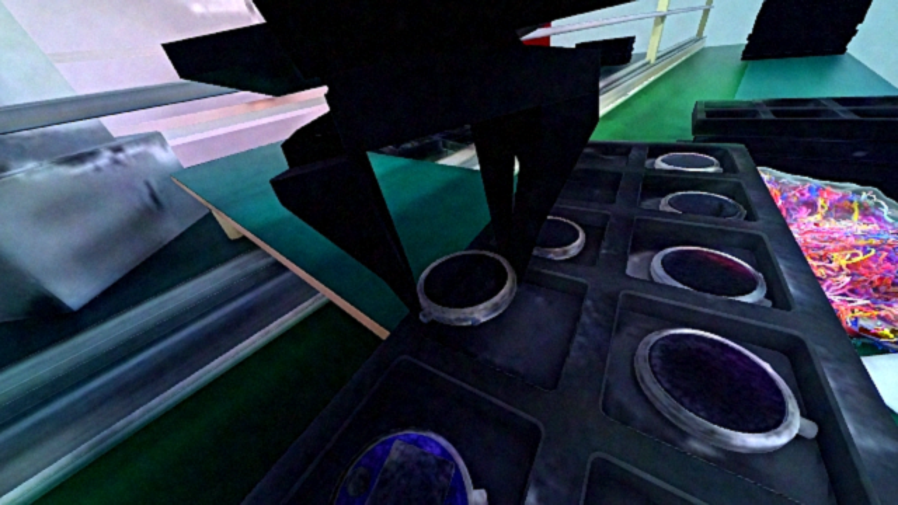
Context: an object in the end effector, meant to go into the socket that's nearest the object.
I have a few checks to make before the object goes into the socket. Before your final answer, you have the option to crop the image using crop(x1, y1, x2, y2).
crop(300, 55, 750, 505)
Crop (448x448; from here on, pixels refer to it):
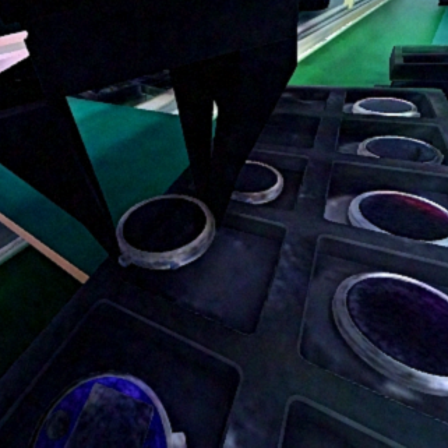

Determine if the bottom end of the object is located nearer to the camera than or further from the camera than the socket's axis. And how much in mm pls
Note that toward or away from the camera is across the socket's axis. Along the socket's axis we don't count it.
Further, 0.4 mm

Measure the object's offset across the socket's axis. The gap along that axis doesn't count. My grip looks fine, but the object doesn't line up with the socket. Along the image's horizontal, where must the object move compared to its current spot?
To the right of it.

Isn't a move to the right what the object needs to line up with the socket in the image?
Yes

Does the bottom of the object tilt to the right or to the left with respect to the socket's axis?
Right

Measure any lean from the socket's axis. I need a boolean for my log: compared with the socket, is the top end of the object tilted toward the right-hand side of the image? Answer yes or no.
no

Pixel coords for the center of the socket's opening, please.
[207, 250]

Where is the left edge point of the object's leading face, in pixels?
[120, 239]

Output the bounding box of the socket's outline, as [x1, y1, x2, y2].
[116, 198, 289, 338]

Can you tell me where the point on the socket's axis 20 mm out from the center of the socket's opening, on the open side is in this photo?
[206, 218]

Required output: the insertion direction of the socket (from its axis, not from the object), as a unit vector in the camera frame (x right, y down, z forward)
[0.12, 0.81, 0.58]

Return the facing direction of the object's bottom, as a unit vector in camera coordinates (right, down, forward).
[0.20, 0.81, 0.55]

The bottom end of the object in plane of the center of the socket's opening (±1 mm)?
No

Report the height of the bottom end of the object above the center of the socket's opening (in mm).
11.0 mm

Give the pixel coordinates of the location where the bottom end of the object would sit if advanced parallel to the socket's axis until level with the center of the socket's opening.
[167, 250]

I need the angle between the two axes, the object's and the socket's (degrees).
5 degrees
